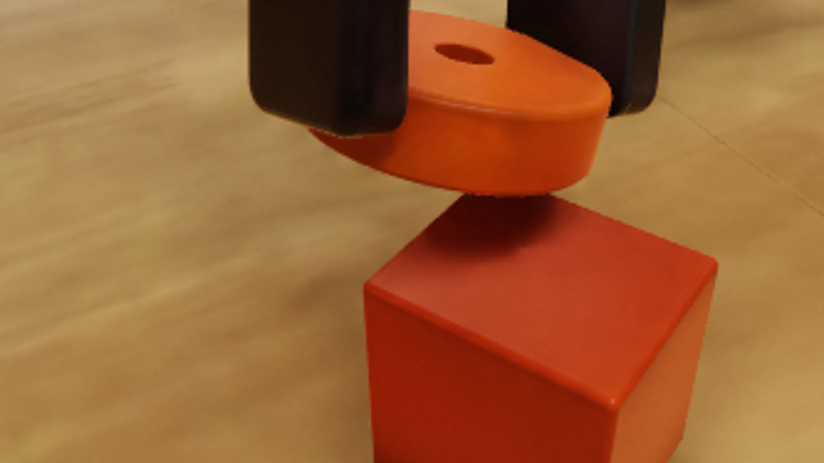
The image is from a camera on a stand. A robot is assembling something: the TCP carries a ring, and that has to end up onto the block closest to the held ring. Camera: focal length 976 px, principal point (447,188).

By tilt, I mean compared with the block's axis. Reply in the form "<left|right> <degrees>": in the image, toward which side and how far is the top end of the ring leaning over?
right 11
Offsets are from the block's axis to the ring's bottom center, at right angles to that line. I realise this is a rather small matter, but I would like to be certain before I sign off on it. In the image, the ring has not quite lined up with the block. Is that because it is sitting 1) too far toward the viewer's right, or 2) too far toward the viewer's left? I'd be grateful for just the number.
2
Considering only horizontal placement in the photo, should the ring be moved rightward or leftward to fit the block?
It should be moved rightward.
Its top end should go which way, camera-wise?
Toward the camera.
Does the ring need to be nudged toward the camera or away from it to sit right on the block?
Toward it
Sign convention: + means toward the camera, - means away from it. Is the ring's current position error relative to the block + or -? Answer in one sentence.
The error is -.
